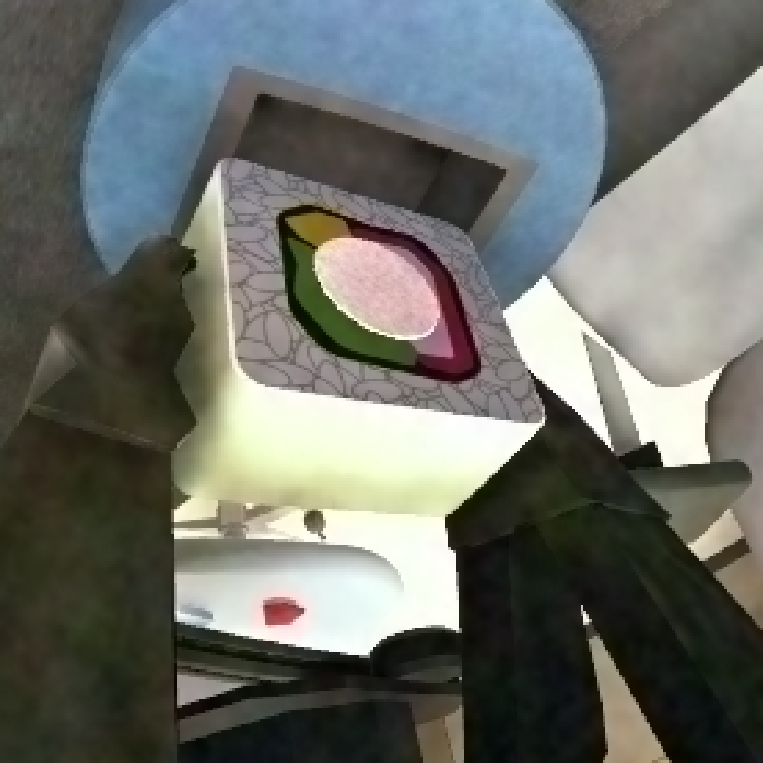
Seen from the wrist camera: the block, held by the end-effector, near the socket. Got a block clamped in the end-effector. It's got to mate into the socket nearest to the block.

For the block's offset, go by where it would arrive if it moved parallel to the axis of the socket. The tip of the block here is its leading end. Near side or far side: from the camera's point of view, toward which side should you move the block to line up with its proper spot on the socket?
Far side
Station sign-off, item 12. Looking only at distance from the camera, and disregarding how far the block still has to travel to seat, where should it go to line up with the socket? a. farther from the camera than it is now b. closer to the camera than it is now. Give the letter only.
a
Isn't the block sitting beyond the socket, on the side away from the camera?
No
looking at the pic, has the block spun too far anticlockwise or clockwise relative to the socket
clockwise
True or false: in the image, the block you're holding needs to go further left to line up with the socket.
False
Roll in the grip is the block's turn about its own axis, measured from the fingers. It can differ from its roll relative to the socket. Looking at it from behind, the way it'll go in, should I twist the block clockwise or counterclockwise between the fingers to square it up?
clockwise
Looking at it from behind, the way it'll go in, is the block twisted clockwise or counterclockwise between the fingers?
counterclockwise
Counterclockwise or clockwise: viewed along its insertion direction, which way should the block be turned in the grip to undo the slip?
It should be turned clockwise in the grip.
